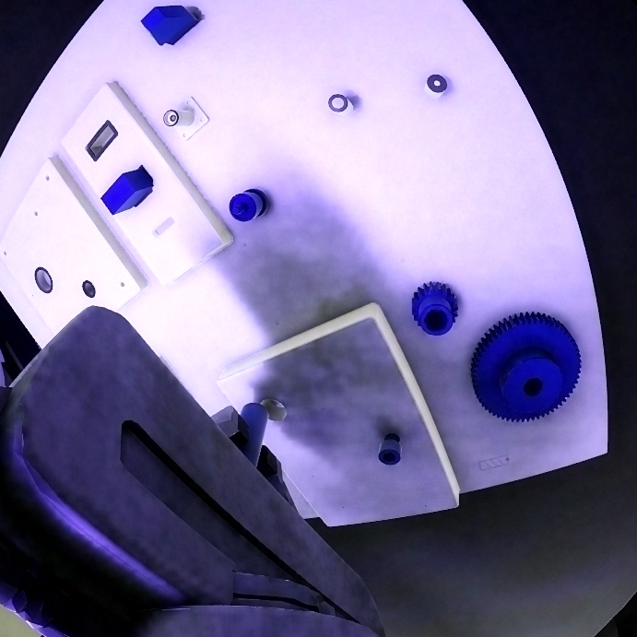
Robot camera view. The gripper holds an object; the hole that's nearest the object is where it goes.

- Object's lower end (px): [255, 413]
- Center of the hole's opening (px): [272, 410]
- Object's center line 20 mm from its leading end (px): [248, 436]
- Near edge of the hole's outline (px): [277, 401]
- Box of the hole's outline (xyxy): [259, 399, 286, 420]
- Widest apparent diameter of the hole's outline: 28 px
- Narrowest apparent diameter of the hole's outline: 20 px
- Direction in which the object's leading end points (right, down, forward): [0.18, -0.56, 0.81]
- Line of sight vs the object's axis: 40°
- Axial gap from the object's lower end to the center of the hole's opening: 11.3 mm
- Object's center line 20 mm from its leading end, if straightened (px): [242, 436]
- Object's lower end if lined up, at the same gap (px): [266, 422]
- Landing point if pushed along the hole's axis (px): [261, 401]
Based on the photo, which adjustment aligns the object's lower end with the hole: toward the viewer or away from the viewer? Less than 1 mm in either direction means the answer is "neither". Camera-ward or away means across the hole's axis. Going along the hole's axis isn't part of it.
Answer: Away
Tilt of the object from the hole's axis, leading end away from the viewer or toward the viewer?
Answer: Away
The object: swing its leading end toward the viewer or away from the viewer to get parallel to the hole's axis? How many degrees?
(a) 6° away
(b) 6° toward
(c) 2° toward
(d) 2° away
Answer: b
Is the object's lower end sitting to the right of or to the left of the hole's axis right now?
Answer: Left
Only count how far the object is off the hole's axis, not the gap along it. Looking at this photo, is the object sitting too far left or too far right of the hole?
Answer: It's sitting too far left.
